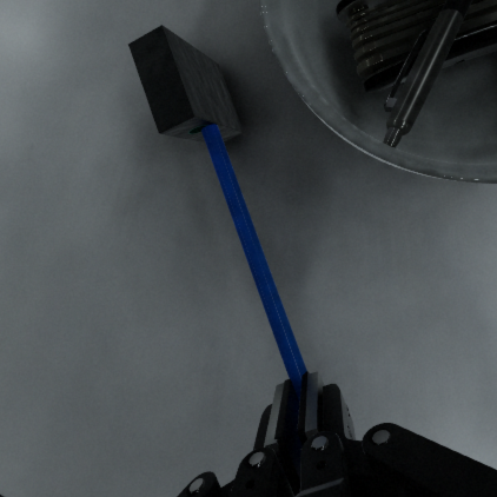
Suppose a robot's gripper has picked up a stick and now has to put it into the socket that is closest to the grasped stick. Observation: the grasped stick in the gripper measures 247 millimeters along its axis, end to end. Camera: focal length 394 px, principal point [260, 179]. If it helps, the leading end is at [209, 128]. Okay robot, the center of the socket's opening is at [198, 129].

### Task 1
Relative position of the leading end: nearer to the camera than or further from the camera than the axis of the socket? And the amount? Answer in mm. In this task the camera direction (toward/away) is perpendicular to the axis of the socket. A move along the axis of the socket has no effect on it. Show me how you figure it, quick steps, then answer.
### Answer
Leading end at [209, 128], socket at [198, 129]
Gap along the axis ≈ 0.8 mm
Pushed straight in, it lands at [208, 126]
Its miss has a component of 0.4 px further from the camera
Scale that way ≈ 0.59 px/mm
Offset = 0.4 / 0.59 = 0.7 mm
So: Further, 0.7 mm
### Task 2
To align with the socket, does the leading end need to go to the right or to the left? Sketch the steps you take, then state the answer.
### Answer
Leading end at [209, 128], socket at [198, 129]
Gap along the axis ≈ 0.8 mm
Pushed straight in, it lands at [208, 126]
Its miss has a component of 10.7 px to the right
Scale that way ≈ 2.16 px/mm
Offset = 10.7 / 2.16 = 5.0 mm
So: Left
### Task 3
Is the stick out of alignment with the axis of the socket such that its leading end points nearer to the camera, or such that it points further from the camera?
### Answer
Further
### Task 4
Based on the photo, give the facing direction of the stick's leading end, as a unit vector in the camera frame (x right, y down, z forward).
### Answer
[-0.35, -0.92, 0.19]
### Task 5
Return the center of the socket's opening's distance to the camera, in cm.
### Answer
18.6 cm
